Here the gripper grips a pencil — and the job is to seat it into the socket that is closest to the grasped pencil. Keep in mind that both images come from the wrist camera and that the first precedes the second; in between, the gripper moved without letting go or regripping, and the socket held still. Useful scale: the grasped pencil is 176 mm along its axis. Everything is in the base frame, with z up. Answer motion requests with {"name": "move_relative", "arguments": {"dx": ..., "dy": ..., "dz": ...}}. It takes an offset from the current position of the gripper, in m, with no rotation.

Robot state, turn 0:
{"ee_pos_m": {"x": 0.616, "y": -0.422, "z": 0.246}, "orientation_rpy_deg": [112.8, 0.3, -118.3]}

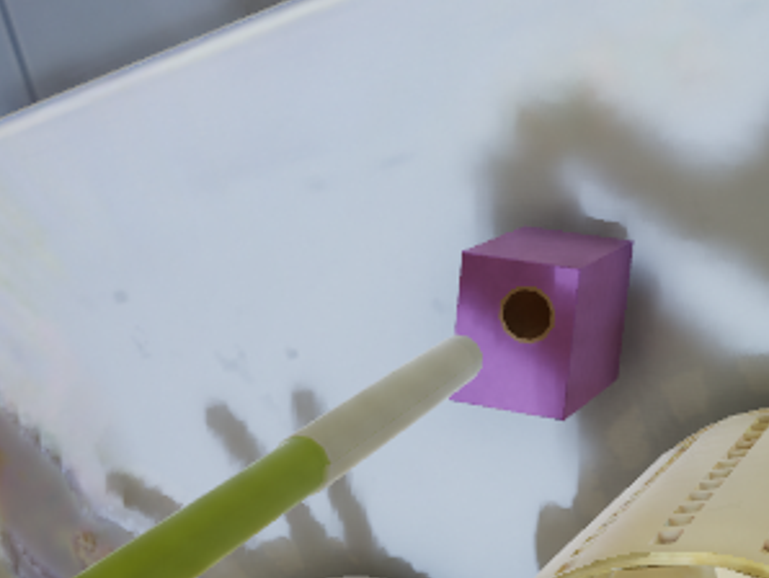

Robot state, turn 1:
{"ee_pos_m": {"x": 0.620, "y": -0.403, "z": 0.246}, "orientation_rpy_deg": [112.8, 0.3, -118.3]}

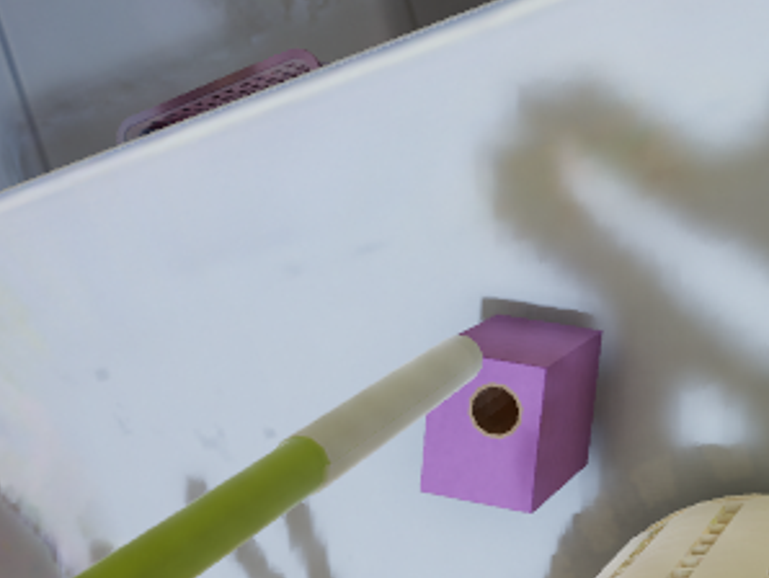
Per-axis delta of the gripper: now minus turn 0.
{"x": 0.004, "y": 0.019, "z": 0.000}
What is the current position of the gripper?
{"x": 0.620, "y": -0.403, "z": 0.246}
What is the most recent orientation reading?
[112.8, 0.3, -118.3]
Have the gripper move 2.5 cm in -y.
{"name": "move_relative", "arguments": {"dx": 0.000, "dy": -0.025, "dz": 0.000}}
